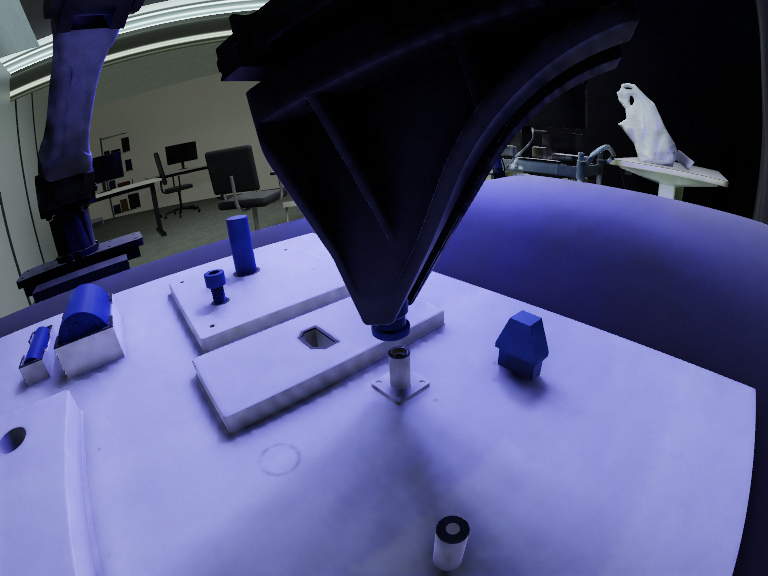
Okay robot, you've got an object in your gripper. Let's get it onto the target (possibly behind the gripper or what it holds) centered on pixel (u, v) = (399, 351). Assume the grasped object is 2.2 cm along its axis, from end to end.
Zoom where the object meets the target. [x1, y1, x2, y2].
[340, 290, 440, 390]
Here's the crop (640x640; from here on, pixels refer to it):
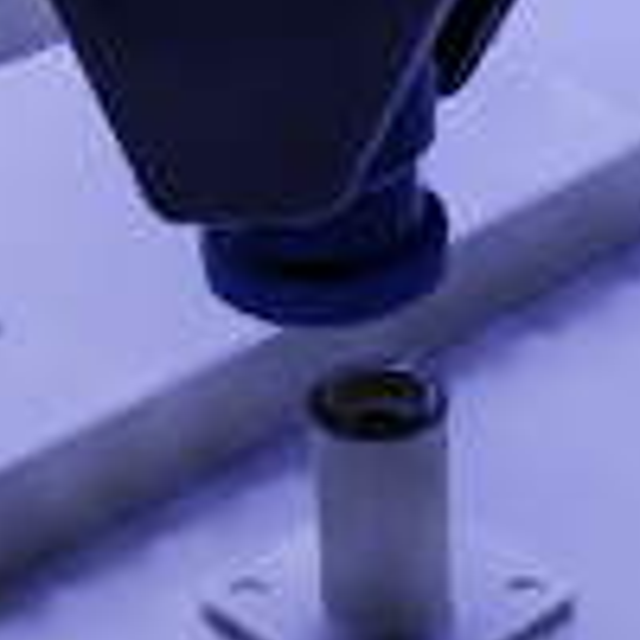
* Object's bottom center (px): [327, 266]
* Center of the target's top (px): [378, 395]
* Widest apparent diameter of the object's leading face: 247 px
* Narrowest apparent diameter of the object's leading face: 128 px
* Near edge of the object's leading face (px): [329, 334]
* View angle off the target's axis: 56°
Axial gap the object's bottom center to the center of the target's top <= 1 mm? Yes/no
No
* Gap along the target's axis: 7 mm
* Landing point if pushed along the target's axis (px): [332, 368]
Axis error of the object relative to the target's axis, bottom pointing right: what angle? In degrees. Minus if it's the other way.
1
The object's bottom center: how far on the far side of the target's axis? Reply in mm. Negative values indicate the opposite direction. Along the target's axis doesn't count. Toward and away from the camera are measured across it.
3
